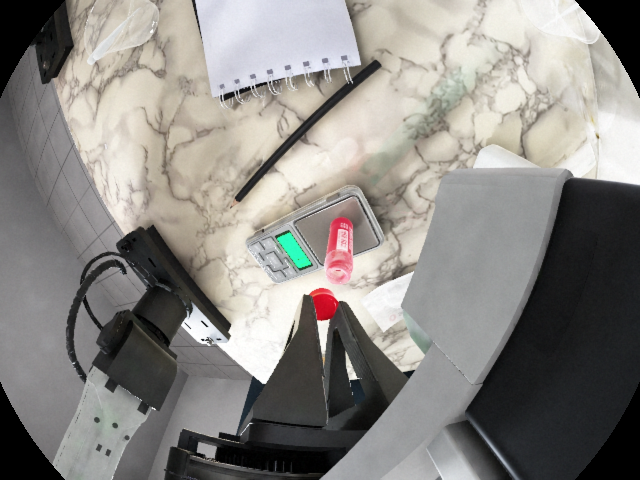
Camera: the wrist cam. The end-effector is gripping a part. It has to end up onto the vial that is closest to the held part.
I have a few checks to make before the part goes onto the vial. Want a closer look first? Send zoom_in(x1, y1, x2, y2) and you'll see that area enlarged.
zoom_in(280, 250, 380, 350)
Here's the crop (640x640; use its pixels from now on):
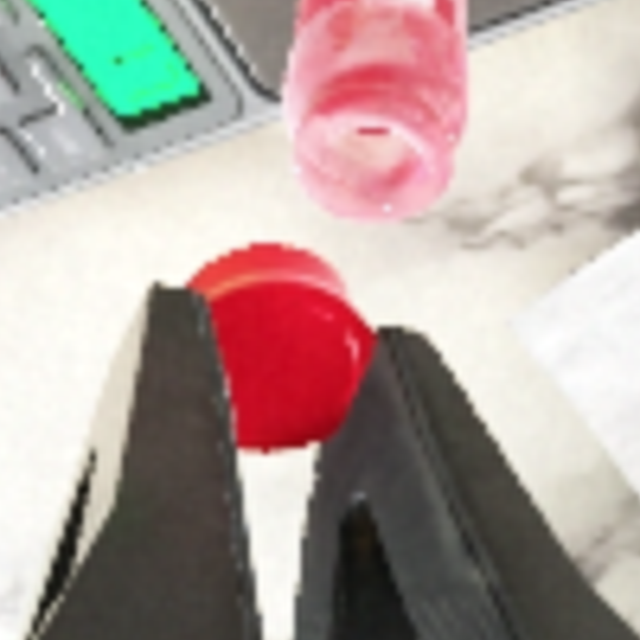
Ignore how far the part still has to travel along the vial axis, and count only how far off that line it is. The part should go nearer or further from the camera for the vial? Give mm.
Nearer, 5 mm.
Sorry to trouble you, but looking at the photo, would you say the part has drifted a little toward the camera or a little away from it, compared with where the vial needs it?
away
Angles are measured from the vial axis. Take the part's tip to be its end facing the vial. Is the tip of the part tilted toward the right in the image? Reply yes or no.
no
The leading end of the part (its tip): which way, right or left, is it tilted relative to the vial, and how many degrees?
Left, 10°
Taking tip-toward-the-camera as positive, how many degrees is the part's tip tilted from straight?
-14 degrees
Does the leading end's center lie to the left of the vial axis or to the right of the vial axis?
Left
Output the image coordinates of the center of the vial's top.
[371, 168]
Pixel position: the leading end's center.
[263, 316]
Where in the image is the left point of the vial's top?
[289, 159]
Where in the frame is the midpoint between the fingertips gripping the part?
[269, 347]
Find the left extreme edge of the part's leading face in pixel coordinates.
[173, 314]
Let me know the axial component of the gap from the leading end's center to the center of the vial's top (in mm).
16
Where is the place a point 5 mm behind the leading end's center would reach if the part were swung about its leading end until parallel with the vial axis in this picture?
[257, 357]
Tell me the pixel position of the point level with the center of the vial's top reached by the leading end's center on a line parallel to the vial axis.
[280, 197]
